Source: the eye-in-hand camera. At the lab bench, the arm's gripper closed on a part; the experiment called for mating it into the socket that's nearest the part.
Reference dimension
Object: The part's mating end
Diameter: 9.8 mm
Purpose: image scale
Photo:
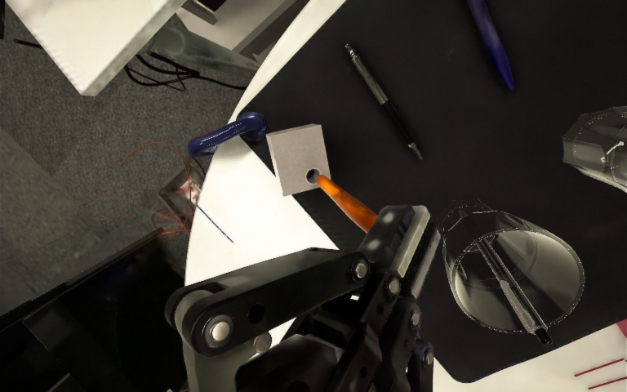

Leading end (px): (315, 175)
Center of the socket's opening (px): (313, 176)
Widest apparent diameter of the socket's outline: 15 px
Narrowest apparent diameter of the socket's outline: 14 px
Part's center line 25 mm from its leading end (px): (324, 182)
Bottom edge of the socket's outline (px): (313, 183)
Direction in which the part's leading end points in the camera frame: [-0.28, -0.31, 0.91]
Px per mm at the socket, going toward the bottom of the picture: 1.1
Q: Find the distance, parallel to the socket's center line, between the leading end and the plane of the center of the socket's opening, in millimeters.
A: Can't tell exactly from this far: about 0 to 14 mm. A closer look would settle it.
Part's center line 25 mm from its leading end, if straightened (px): (323, 180)
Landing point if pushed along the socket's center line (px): (314, 174)
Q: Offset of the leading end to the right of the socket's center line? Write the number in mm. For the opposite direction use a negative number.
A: +1.0
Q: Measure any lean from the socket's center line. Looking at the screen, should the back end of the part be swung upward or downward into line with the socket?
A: upward
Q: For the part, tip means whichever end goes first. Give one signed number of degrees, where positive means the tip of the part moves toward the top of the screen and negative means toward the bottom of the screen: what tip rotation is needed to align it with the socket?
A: -4
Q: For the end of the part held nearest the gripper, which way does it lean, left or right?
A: right
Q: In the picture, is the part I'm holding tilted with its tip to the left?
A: Yes
